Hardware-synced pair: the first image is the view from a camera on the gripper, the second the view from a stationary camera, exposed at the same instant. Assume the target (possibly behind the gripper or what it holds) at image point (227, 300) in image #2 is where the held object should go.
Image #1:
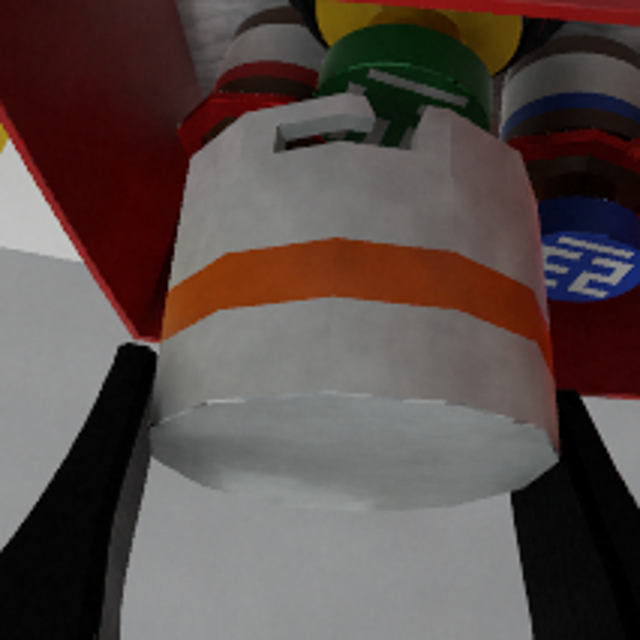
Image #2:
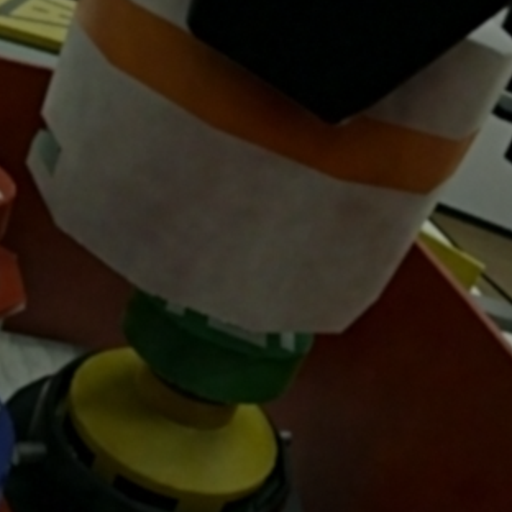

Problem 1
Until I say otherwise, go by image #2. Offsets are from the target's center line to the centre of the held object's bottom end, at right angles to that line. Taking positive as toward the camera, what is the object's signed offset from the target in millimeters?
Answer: -2.0 mm

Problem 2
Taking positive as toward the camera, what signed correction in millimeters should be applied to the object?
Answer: +2.0 mm

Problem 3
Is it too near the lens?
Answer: No

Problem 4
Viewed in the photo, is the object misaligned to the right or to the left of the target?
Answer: Left

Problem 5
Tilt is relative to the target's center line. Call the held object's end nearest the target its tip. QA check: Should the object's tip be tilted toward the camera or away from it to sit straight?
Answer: The tip should be tilted 7° toward the camera.

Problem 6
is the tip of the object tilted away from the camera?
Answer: yes

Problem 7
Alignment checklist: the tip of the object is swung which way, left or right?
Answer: left

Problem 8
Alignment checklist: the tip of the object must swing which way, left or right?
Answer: right
